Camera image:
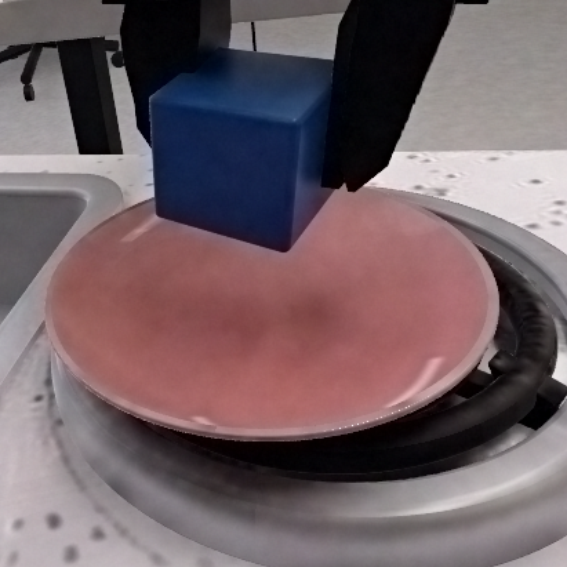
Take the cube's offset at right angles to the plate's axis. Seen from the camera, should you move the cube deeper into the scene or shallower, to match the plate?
Shallower
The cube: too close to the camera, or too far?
Too far
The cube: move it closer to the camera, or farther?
Closer
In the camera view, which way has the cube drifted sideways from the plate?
To the right
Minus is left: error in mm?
1.0 mm
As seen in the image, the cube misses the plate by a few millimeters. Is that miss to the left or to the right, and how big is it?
To the right, 1.0 mm
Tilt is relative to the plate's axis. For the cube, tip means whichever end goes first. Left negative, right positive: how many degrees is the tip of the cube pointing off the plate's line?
-5.2°
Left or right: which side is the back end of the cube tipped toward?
Right
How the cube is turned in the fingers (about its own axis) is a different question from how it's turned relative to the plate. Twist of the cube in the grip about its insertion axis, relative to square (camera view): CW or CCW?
CW
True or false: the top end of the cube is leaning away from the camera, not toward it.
False
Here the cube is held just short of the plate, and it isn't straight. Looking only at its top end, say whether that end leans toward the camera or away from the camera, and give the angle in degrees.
Toward the camera, 3.6°
